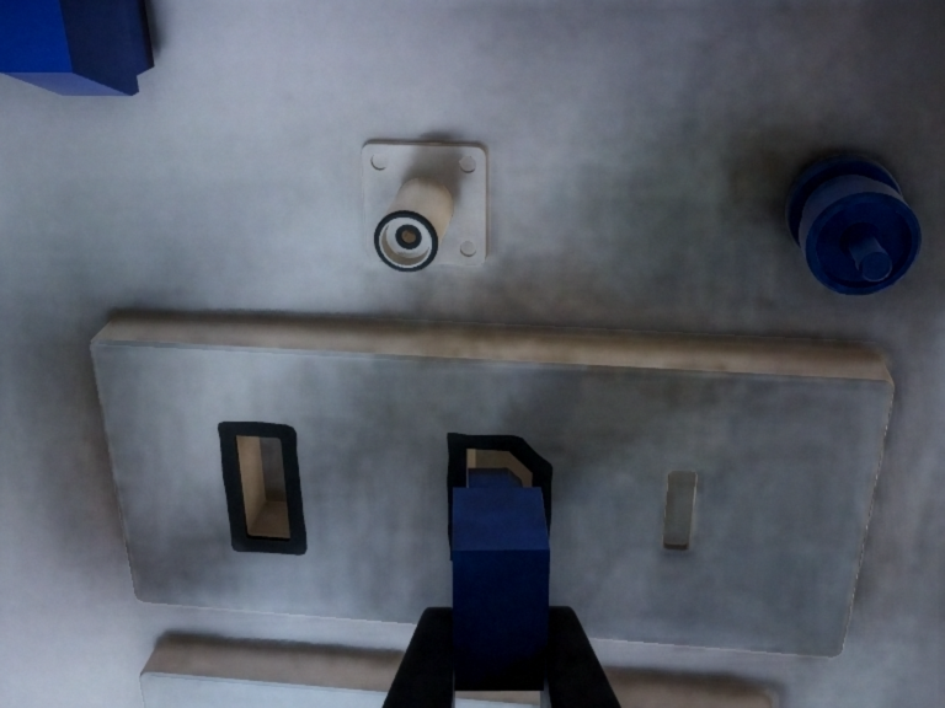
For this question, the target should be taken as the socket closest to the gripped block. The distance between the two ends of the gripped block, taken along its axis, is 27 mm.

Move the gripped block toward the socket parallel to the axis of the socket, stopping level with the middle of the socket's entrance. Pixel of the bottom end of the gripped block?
(497, 502)

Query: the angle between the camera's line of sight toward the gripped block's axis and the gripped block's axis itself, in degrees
29

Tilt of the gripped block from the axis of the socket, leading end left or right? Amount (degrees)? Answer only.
6 deg left

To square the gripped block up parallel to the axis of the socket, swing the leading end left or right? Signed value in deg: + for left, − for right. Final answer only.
-6

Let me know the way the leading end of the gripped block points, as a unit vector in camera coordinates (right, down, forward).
[-0.01, -0.35, 0.94]

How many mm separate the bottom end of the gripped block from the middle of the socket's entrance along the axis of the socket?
3.9 mm

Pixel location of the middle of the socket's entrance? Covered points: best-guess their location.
(498, 502)

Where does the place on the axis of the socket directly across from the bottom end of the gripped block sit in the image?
(496, 517)

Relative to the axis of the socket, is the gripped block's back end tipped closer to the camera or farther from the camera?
Closer

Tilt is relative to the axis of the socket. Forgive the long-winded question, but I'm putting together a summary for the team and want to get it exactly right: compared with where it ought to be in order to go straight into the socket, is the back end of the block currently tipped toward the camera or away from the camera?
Toward

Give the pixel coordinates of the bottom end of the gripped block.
(494, 517)

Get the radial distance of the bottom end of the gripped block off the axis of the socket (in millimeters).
0.3
